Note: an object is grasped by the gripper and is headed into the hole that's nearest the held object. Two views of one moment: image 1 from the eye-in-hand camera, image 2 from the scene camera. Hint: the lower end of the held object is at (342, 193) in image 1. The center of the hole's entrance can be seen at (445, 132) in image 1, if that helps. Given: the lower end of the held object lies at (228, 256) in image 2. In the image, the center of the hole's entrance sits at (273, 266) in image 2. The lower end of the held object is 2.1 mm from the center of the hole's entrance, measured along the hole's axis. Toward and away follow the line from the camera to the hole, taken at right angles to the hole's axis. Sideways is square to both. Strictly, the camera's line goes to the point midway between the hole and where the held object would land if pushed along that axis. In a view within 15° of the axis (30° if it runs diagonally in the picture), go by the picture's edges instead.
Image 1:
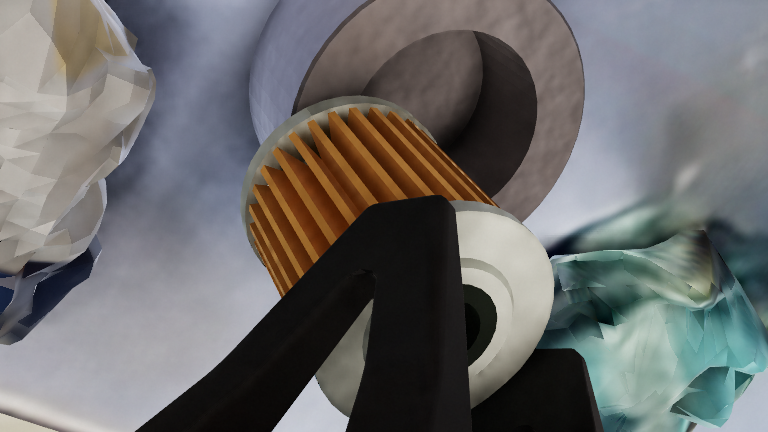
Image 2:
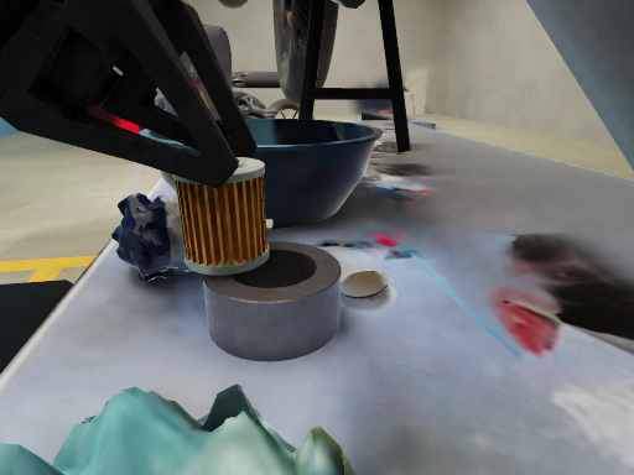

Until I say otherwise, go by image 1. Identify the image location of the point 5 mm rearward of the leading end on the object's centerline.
(351, 204)
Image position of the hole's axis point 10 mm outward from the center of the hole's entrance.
(466, 151)
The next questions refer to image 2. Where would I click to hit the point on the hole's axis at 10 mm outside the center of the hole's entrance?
(272, 248)
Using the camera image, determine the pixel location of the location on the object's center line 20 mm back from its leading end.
(224, 220)
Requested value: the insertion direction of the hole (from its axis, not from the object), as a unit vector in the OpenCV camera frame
[-0.01, 0.93, 0.37]
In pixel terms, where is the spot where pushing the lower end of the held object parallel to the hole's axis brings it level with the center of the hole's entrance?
(228, 259)
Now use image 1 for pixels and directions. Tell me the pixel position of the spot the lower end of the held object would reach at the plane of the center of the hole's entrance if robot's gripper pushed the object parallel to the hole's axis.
(339, 188)
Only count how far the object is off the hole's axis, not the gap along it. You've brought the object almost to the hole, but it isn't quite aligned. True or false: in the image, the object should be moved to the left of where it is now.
False
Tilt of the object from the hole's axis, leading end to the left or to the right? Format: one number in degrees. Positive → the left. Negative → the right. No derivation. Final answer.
-1
